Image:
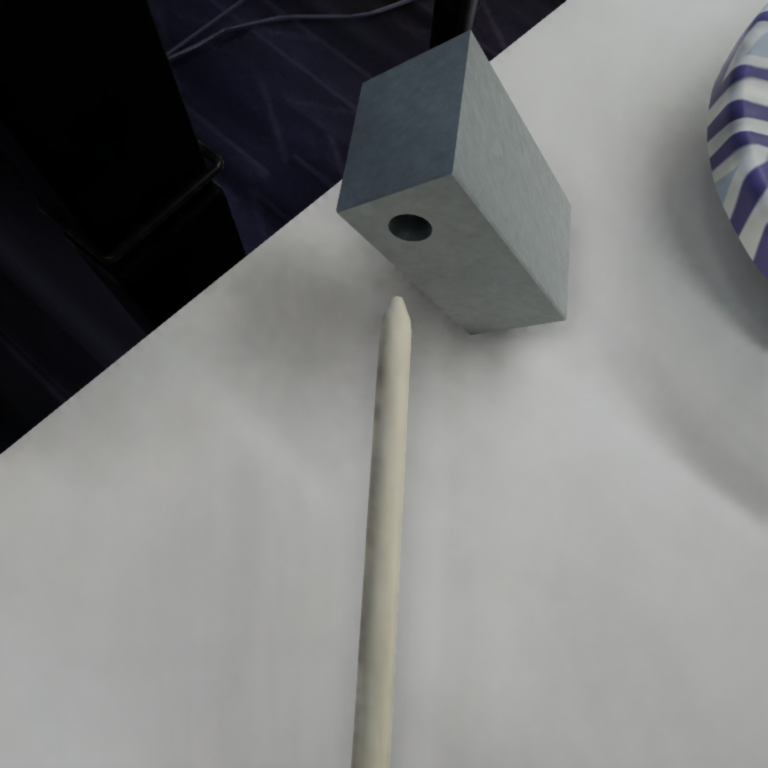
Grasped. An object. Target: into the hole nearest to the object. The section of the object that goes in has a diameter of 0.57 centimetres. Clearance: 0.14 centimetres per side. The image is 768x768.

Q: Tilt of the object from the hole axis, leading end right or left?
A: left
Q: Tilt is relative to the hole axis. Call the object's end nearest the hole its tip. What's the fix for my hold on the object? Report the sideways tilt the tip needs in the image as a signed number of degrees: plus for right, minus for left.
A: 5°
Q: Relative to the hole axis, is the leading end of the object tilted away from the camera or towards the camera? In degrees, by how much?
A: towards, 6°
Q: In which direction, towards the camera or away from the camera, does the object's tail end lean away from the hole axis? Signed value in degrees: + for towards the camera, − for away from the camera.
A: -6
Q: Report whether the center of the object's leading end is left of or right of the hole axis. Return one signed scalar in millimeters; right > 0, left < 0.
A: -0.4
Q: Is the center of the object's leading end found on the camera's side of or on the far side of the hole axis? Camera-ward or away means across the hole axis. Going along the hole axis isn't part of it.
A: camera's side
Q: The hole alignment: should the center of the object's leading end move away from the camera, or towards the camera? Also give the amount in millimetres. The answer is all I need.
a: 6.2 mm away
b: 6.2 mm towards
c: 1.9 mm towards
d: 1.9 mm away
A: d
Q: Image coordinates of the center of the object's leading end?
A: [397, 298]
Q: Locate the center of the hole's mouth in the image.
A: [410, 228]
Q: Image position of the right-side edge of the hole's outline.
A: [432, 231]
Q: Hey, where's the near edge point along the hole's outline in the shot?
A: [412, 214]
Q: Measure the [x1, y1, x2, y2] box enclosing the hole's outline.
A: [388, 214, 432, 241]
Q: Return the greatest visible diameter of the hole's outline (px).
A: 45 px
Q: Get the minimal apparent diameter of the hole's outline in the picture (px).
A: 27 px
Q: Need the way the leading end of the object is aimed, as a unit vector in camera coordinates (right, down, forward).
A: [0.06, -0.97, 0.24]
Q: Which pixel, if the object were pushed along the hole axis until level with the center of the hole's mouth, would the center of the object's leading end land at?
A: [409, 222]
